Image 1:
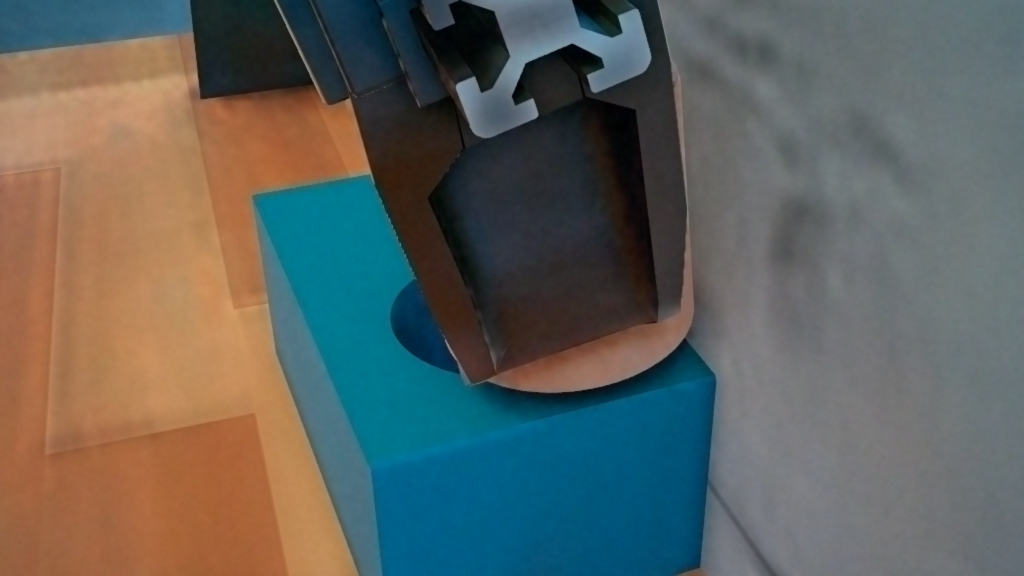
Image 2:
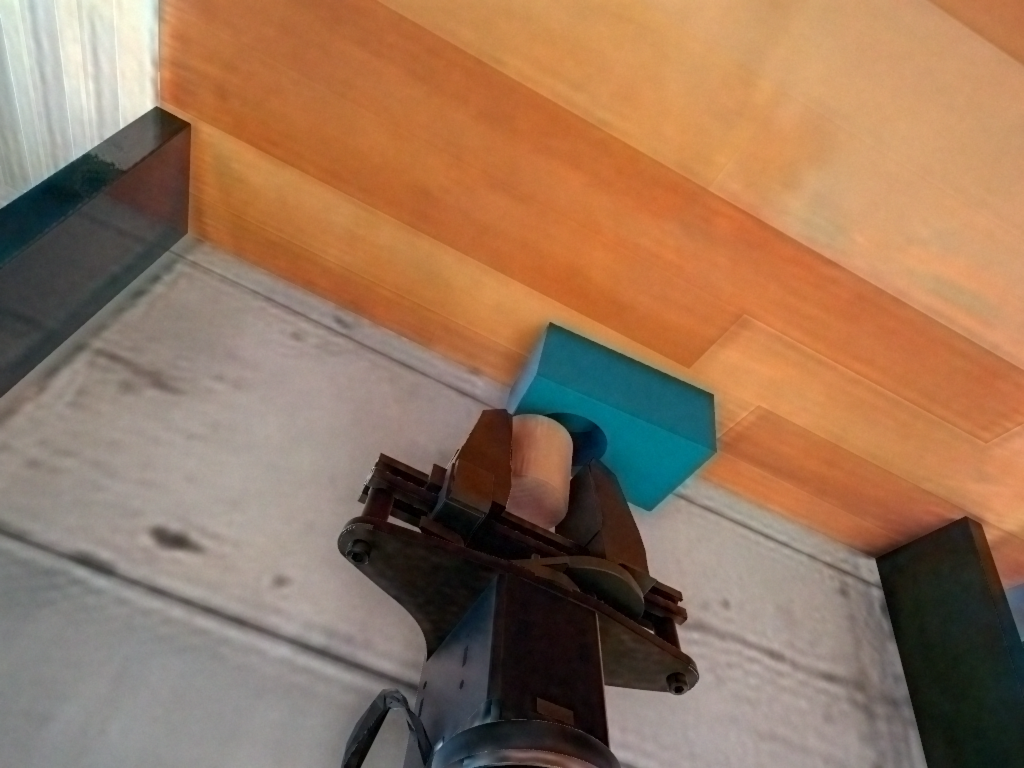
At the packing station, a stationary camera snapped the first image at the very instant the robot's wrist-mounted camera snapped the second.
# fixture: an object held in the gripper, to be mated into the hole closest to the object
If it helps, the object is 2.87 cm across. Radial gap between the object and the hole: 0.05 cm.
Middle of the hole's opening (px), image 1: x=509, y=309
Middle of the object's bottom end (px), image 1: x=568, y=318
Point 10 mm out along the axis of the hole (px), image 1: x=507, y=239
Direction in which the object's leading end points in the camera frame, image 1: [0.13, 0.84, 0.52]
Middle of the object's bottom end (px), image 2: x=533, y=442
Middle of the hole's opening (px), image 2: x=566, y=440
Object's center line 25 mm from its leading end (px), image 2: x=524, y=495
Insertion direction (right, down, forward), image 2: [0.20, -0.69, 0.70]
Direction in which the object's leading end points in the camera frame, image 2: [0.14, -0.62, 0.77]
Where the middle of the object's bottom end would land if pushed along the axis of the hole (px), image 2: x=535, y=433
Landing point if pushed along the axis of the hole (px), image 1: x=568, y=351

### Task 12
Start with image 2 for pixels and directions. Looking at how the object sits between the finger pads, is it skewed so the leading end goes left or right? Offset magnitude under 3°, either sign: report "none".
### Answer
none

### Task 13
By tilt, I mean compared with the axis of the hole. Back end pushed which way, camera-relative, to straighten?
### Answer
Away from the camera.

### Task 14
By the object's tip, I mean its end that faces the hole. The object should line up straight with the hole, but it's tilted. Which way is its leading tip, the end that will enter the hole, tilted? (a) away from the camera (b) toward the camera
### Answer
a

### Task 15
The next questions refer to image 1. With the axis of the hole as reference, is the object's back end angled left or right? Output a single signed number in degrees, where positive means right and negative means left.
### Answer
-6.5

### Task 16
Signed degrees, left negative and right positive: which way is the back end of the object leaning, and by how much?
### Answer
-6.5°

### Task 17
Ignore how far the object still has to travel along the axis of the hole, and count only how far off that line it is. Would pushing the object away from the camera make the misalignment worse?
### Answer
No

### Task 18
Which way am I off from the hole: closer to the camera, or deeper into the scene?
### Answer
Closer to the camera.
